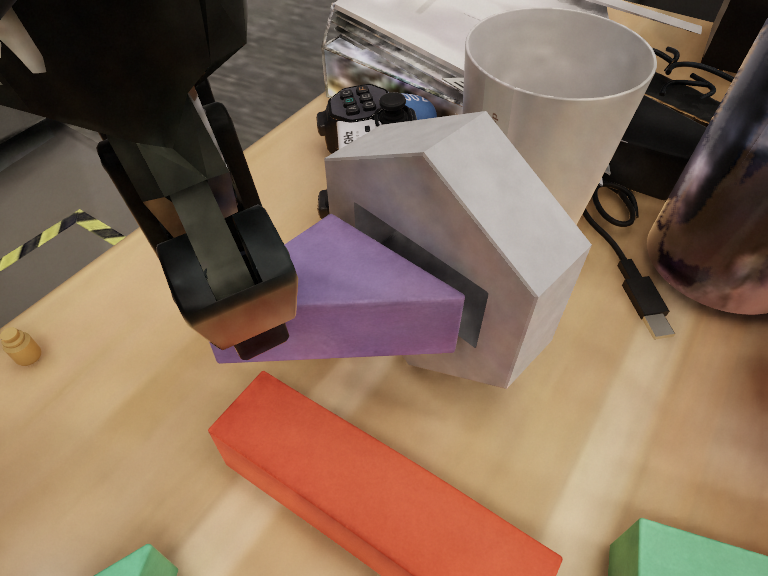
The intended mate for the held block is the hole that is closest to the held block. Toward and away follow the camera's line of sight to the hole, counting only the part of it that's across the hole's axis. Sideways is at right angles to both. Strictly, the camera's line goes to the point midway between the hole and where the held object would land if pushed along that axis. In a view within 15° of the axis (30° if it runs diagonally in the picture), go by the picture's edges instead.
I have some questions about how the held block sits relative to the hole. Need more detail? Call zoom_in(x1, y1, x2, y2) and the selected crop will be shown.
zoom_in(170, 70, 600, 500)
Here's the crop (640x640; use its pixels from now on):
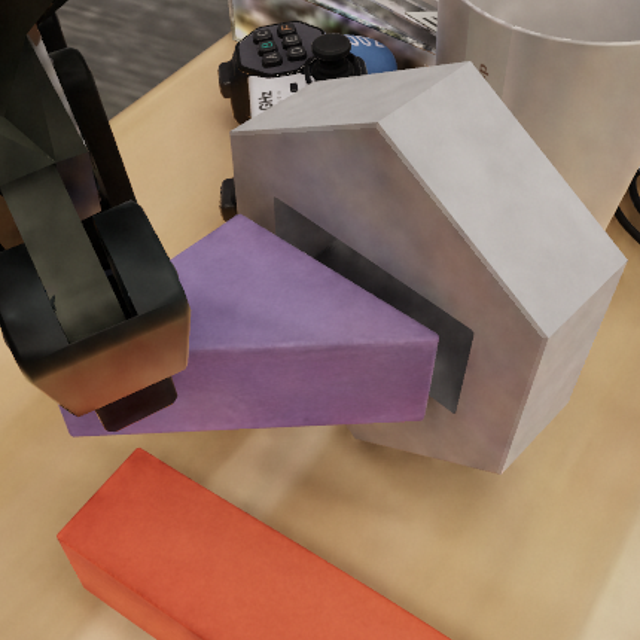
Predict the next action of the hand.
Tilt the held block's rear end 2.1° up in the image and 3.0° away from the camera, pivoting on its leading end. Move the held block 4 mm down in the image and 5 mm toward the camera. Then push it straight in.
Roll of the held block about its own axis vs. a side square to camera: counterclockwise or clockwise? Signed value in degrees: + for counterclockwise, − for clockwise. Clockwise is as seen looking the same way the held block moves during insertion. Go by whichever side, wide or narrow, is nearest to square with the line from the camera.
+29.5
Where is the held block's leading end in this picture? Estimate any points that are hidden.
[332, 313]
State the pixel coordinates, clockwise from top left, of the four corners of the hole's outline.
[273, 195], [475, 331], [455, 414], [278, 283]
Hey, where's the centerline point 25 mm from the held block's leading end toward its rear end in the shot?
[275, 362]
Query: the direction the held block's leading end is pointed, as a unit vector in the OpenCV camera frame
[0.65, -0.56, 0.51]
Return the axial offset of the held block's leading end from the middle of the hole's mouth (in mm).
8 mm
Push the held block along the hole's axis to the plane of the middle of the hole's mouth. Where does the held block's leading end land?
[349, 299]
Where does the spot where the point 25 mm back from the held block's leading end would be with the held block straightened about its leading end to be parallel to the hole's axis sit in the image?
[272, 361]
